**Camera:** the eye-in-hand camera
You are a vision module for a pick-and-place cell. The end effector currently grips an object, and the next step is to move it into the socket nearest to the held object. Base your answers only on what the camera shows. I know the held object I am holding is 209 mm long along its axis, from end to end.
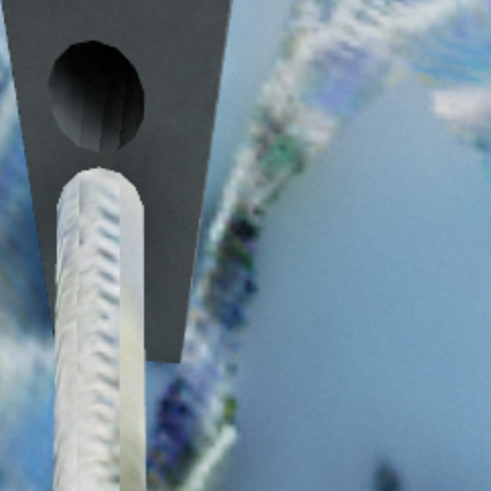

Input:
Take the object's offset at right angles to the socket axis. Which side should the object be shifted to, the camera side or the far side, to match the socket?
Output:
The camera side, 7.5 mm.
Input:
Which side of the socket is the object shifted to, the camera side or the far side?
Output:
The far side, 7.5 mm.
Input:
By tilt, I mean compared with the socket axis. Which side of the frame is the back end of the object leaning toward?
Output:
Right
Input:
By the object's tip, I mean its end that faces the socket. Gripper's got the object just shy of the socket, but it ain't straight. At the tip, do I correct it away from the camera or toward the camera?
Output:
Toward
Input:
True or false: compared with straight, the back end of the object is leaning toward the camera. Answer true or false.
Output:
true
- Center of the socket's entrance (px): (96, 101)
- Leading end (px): (100, 215)
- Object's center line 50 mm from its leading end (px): (99, 434)
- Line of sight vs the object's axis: 40 degrees
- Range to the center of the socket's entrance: 17.3 cm
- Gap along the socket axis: 15.3 mm
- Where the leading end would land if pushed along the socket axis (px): (108, 145)
